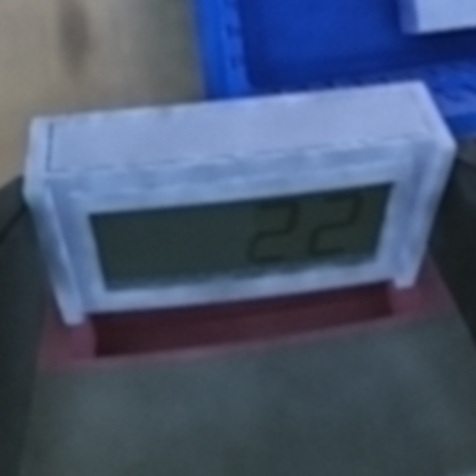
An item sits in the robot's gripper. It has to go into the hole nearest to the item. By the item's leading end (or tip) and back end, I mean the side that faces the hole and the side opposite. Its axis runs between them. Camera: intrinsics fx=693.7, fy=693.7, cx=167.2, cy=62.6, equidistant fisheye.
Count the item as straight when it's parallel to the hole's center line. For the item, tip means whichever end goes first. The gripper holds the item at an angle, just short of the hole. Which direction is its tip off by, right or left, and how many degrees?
Left, 3.7 degrees
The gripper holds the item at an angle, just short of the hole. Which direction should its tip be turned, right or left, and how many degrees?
Right, 3.7 degrees
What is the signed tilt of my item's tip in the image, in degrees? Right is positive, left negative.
-3.7°
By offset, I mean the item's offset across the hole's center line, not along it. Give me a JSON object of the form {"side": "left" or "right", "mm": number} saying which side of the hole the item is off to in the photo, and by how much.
{"side": "left", "mm": 0.7}
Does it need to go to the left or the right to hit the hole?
right
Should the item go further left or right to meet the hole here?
right
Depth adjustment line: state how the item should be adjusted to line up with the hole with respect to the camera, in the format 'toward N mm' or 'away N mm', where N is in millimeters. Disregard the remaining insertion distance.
away 2.9 mm
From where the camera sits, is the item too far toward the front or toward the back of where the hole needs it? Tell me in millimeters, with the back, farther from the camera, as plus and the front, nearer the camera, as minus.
-2.9 mm
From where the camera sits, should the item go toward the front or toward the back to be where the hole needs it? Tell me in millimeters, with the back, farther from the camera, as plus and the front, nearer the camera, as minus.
+2.9 mm
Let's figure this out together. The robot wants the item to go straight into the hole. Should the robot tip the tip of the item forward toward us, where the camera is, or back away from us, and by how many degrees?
Forward toward us, 5.0 degrees.
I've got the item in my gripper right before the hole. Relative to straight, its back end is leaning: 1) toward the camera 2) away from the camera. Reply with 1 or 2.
1
